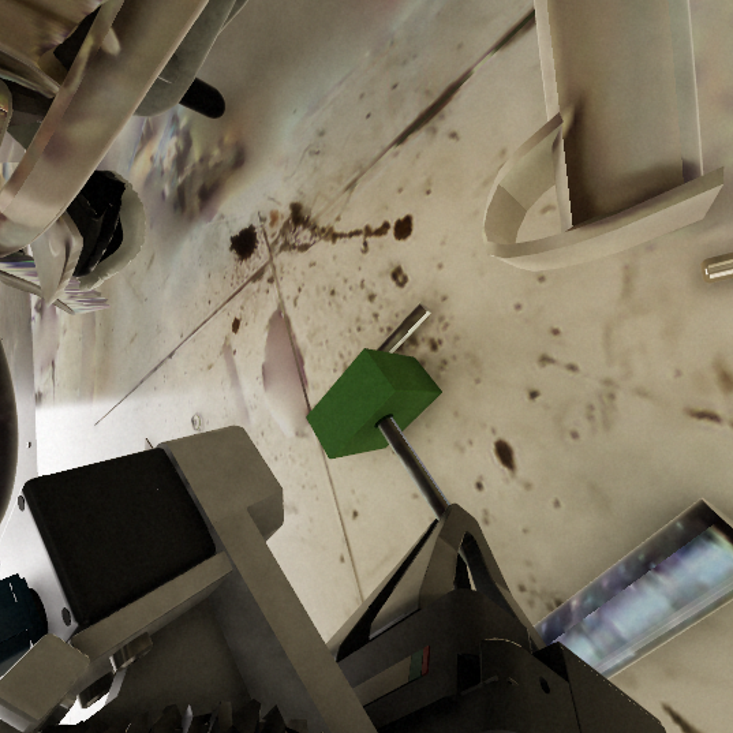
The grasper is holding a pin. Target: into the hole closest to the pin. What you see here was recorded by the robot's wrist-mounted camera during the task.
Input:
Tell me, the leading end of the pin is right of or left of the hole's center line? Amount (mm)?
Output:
0 mm
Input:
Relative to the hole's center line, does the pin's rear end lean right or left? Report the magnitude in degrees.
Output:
1° left
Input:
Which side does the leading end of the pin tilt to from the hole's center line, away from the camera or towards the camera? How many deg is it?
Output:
1° towards
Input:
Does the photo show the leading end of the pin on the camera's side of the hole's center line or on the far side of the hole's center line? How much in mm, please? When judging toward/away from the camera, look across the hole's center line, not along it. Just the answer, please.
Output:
0 mm
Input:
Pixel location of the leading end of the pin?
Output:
[385, 422]
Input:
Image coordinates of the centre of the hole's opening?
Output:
[383, 421]
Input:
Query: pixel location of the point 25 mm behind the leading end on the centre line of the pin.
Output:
[411, 462]
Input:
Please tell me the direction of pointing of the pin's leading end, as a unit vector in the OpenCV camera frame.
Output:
[-0.54, -0.73, 0.42]
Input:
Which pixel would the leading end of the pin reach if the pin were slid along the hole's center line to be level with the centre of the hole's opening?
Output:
[384, 421]
